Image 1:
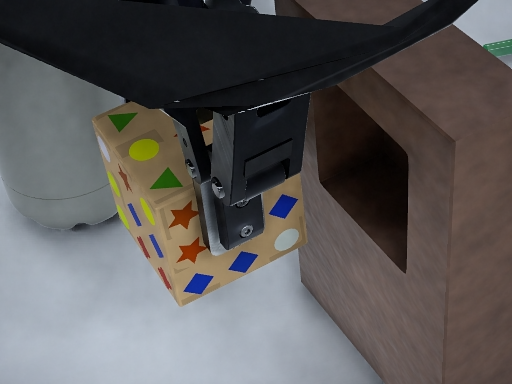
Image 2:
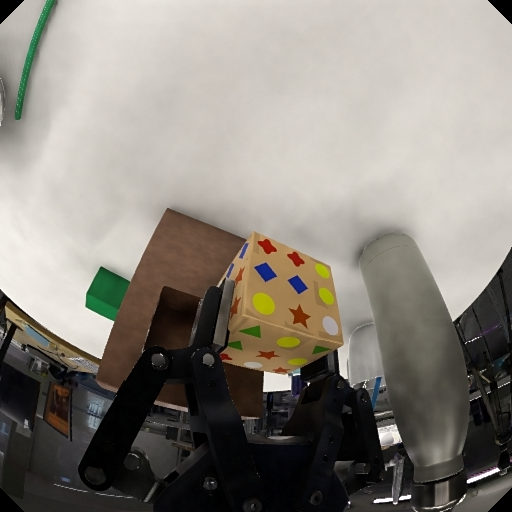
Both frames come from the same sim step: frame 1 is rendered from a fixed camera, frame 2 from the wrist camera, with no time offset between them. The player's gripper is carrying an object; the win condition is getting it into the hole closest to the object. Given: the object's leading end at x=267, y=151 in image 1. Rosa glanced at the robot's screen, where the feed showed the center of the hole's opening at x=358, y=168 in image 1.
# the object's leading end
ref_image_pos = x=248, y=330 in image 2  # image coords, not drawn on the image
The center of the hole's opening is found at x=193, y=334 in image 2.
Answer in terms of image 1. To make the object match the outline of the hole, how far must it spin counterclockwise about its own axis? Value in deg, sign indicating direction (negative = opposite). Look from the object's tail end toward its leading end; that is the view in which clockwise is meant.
+2

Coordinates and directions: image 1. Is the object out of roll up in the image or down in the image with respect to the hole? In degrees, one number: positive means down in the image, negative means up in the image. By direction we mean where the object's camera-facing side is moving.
+2

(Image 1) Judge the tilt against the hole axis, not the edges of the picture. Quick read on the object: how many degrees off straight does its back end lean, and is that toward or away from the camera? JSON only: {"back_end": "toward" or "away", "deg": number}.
{"back_end": "away", "deg": 2}

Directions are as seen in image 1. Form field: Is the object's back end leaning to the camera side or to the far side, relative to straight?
The back end leans 2° to the far side.

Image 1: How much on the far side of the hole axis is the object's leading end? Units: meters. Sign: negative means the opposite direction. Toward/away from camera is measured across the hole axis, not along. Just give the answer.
+0.0249

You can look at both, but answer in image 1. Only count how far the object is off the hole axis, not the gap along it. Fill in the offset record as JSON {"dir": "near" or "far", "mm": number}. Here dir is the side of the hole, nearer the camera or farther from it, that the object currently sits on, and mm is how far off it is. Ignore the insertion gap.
{"dir": "far", "mm": 24.9}

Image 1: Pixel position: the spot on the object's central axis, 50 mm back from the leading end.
x=145, y=208

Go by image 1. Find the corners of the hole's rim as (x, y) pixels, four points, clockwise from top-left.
x=310, y=59, x=408, y=151, x=407, y=277, x=318, y=182

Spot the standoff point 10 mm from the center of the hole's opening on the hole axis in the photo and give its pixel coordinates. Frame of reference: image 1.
x=334, y=179

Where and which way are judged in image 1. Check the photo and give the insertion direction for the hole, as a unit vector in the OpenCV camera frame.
[0.87, -0.39, 0.30]

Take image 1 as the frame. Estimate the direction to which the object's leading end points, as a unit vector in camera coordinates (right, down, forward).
[0.87, -0.42, 0.27]

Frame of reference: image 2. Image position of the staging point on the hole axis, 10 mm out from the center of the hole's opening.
x=197, y=329

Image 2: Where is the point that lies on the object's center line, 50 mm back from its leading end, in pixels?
x=293, y=289

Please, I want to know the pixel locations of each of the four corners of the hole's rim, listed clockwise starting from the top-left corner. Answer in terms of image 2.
x=162, y=284, x=238, y=309, x=230, y=385, x=138, y=362

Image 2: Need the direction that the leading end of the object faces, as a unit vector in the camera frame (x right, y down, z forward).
[-0.46, 0.62, 0.63]

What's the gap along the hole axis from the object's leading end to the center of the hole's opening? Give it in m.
0.0199 m

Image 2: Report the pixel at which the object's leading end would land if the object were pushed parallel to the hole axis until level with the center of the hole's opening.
x=236, y=340

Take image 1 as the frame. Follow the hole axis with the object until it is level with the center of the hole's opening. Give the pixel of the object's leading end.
x=313, y=131

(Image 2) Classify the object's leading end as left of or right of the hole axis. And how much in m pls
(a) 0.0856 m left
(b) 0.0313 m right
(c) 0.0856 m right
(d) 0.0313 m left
b

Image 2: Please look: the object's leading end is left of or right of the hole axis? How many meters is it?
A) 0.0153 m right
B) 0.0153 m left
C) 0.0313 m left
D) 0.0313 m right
D

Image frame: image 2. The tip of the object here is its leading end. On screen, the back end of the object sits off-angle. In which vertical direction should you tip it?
Down

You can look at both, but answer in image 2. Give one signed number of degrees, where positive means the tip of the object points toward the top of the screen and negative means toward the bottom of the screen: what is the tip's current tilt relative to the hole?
-2
